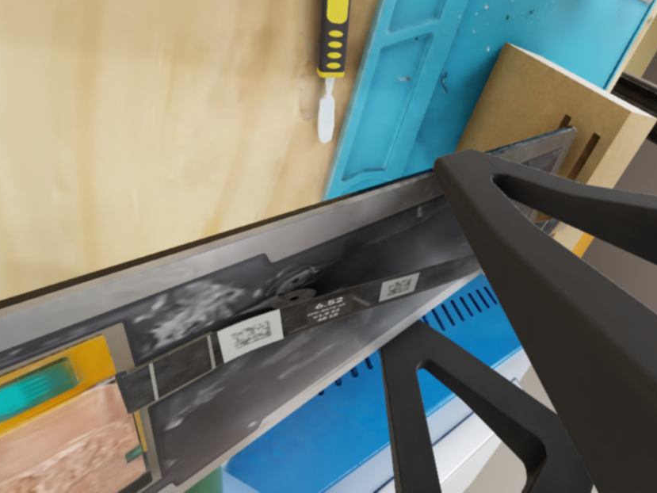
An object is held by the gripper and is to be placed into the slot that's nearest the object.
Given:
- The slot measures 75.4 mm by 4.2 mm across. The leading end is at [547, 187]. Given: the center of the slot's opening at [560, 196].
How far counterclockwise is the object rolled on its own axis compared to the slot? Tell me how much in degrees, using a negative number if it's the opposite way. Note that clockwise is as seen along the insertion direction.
1

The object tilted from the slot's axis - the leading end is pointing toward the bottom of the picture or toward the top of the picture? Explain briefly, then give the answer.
Leading end at [547, 187]
50 mm back along its center line: [483, 224]
If it were straight, that would be at [478, 196]
The difference has a component of 27.7 px toward the bottom of the picture
At about 2.67 px/mm, that's 27.7 / 2.67 = 10.4 mm
Its rear end leans asin(10.4 / 50) = 12° that way, so its leading end points toward the top of the picture
Answer: Up

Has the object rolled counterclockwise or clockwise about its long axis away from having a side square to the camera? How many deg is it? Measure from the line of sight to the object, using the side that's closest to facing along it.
28° counterclockwise

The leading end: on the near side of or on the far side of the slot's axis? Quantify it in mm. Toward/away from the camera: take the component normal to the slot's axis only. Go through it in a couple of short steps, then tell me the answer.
Leading end at [547, 187], slot at [560, 196]
Gap along the axis ≈ 8.1 mm
Pushed straight in, it lands at [556, 186]
Its miss has a component of 2.1 px to the far side
Scale that way ≈ 1.66 px/mm
Offset = 2.1 / 1.66 = 1.3 mm
Answer: 1.3 mm to the far side
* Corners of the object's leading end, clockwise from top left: [573, 128], [578, 131], [525, 238], [522, 235]
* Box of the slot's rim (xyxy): [525, 132, 601, 253]
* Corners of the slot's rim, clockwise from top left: [594, 132], [601, 136], [530, 253], [525, 247]
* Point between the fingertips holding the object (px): [419, 253]
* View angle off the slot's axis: 31°
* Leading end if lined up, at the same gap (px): [552, 197]
